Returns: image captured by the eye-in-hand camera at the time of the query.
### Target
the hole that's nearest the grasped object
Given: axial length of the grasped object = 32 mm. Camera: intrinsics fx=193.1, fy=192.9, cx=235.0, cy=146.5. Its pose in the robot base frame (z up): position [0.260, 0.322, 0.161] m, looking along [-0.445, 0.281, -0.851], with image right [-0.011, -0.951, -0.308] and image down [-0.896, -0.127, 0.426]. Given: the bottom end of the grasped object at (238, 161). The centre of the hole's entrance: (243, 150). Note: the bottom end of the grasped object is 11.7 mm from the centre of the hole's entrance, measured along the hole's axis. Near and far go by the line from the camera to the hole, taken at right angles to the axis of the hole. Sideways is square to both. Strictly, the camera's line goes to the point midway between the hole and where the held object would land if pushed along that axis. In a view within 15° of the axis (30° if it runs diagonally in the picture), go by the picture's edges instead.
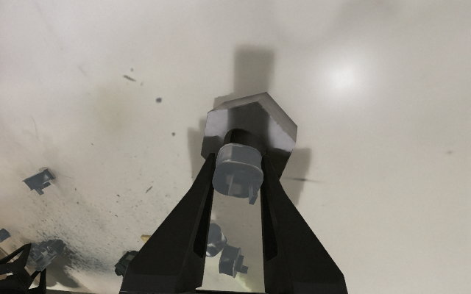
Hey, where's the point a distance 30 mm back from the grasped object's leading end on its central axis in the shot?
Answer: (236, 193)
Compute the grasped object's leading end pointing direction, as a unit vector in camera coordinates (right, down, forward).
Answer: [0.04, -0.57, 0.82]
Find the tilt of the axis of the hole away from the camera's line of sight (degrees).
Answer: 31°
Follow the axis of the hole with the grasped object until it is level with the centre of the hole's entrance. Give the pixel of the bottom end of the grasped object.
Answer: (242, 154)
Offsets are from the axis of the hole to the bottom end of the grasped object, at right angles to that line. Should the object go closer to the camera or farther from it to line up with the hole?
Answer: Closer
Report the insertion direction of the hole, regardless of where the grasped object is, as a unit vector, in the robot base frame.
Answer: [0.00, 0.00, -1.00]
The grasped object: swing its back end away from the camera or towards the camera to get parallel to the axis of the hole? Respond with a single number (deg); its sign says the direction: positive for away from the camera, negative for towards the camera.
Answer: -1
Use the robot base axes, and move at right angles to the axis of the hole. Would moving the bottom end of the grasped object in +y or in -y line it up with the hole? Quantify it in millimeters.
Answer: -y, 0.2 mm
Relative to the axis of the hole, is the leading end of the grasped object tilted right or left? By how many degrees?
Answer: Left, 18°
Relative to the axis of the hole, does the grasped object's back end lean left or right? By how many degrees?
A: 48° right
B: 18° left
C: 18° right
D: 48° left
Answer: C
